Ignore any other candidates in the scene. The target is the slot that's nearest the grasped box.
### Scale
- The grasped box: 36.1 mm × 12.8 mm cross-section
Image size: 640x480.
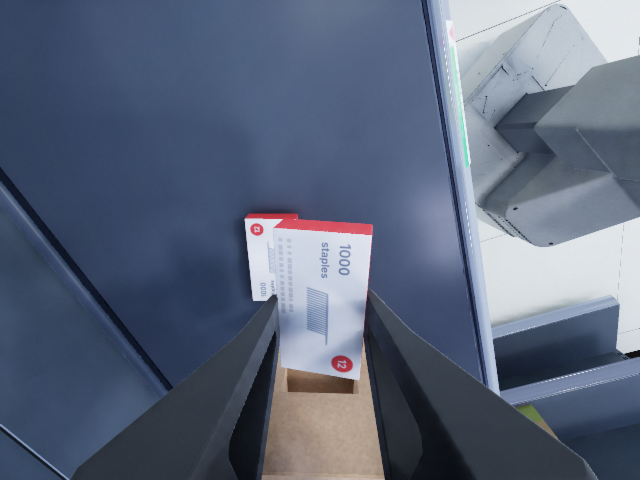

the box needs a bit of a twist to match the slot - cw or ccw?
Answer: ccw

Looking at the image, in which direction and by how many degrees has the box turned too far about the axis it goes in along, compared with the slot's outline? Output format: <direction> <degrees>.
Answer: clockwise 9.9

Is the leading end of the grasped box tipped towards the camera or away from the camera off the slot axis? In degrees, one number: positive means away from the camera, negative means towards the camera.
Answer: -0.6

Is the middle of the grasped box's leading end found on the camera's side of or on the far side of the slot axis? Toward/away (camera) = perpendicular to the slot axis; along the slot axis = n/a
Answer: Camera's side

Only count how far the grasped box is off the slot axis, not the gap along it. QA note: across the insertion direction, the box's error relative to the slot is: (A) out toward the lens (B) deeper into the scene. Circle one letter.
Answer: A

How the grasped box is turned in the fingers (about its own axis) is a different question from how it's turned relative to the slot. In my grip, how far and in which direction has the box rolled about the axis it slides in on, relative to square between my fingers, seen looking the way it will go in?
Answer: 11.4° clockwise

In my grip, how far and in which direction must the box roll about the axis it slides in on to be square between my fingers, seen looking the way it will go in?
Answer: 11.4° counterclockwise

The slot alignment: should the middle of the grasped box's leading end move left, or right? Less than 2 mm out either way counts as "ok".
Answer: ok

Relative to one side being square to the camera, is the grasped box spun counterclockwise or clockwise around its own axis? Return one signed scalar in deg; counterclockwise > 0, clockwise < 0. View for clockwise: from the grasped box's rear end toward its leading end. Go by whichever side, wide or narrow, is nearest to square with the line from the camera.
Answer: -10.0

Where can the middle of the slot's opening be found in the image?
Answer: [320, 378]

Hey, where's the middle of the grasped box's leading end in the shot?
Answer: [321, 362]

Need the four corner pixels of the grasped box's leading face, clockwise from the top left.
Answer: [288, 347], [361, 358], [359, 381], [280, 367]

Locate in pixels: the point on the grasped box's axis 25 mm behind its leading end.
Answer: [322, 318]

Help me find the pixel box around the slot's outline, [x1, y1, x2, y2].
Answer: [281, 364, 358, 394]

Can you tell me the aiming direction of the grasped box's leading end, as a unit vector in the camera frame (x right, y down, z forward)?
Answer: [-0.01, 0.93, 0.36]

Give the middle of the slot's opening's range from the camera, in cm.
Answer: 17.0 cm

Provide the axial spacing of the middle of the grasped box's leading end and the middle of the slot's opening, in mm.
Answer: 30.2

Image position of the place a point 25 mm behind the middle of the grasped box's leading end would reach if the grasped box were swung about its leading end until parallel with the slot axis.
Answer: [322, 319]

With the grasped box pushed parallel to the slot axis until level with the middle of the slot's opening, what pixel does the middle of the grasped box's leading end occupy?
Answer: [320, 407]

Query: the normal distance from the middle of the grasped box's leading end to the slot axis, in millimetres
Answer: 17.7
